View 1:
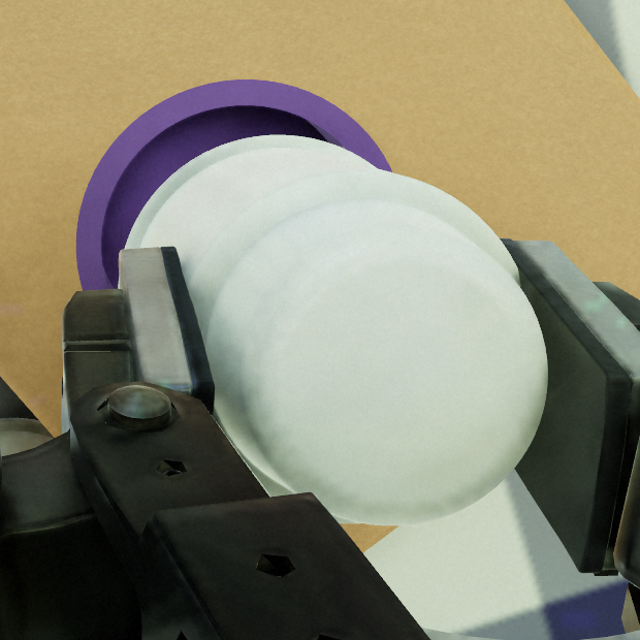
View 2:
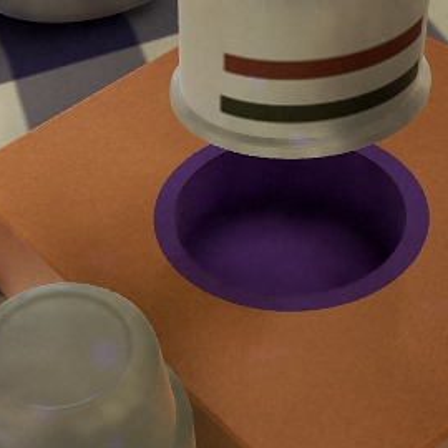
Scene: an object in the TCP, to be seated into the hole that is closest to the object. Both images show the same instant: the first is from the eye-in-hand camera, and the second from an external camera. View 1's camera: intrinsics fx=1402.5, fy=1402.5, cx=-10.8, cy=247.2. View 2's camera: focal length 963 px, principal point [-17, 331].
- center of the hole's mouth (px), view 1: [240, 244]
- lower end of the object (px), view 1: [273, 290]
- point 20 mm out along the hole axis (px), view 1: [259, 270]
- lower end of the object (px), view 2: [295, 91]
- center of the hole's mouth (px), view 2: [286, 211]
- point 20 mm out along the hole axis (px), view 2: [291, 136]
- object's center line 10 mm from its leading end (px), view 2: [297, 42]
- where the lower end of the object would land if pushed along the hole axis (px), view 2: [287, 213]
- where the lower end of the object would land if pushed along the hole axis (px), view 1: [241, 247]

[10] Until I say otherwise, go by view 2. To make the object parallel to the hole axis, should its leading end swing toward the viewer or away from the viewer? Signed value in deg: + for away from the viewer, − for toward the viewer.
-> 6

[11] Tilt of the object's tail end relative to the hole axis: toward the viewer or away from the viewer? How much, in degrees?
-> 6° away

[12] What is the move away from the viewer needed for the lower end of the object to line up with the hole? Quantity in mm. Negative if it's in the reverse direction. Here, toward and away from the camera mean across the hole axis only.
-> 1

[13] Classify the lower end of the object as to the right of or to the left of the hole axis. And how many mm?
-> 0 mm

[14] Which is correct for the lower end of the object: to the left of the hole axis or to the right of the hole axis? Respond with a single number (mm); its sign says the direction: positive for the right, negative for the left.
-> 0

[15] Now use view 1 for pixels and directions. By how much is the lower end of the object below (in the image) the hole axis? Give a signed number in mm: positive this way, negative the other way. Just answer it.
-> 1

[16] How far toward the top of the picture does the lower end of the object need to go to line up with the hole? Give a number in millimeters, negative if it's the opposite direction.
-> 1

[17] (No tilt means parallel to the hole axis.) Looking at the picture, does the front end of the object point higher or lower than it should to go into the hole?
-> lower

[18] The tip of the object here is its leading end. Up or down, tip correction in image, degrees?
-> Up 6°
